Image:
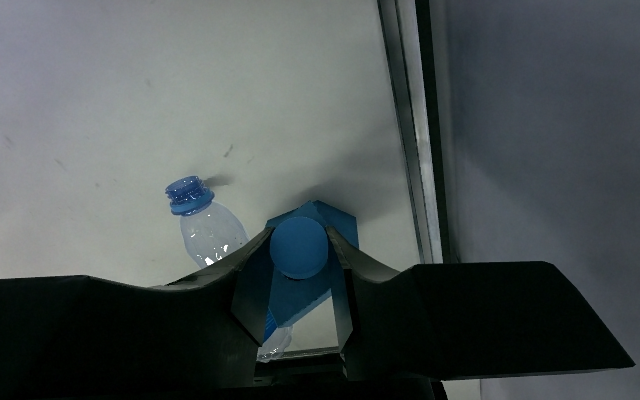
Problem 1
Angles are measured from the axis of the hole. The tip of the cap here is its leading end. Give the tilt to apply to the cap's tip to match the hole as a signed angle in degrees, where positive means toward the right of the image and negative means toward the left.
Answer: +11°
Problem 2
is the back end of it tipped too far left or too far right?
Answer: right
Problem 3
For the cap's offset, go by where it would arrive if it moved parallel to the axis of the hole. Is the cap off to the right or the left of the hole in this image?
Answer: The right
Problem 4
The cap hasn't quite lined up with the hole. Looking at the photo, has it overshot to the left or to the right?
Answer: It has overshot to the right.
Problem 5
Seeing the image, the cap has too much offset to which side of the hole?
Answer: The right
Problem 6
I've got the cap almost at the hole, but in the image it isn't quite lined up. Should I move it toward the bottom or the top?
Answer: top
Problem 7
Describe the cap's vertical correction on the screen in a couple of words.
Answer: Move it up
